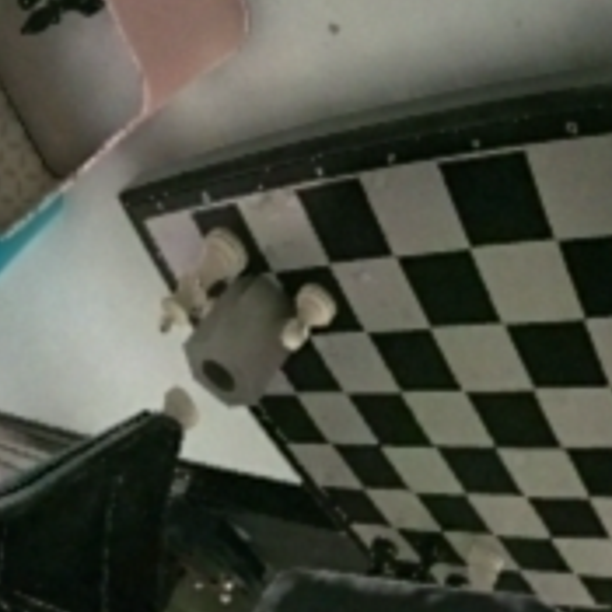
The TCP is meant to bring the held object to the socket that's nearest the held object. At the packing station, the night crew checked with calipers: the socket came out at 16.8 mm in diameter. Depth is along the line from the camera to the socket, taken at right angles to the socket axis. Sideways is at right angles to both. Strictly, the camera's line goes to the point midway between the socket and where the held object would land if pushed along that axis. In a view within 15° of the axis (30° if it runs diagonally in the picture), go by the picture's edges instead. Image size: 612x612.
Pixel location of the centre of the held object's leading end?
(185, 405)
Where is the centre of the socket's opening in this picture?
(218, 375)
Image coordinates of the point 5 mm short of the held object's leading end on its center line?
(176, 412)
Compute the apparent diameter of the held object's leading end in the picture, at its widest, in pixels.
45 px
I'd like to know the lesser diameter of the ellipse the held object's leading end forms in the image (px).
17 px
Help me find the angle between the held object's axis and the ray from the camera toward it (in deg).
65°
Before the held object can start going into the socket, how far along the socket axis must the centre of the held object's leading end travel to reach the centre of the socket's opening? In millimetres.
18 mm
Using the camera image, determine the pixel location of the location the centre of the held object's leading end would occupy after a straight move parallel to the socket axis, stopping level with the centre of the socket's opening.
(210, 369)
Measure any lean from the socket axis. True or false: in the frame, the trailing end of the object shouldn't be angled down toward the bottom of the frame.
False
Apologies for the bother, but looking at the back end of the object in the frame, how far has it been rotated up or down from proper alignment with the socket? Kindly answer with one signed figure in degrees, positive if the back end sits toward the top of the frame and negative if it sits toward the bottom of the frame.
+17°
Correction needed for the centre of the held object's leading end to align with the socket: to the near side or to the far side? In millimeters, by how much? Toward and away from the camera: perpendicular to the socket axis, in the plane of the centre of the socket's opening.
Hard to tell from this view: somewhere between 7 mm to the near side and 6 mm to the far side. A closer look or another angle would help.
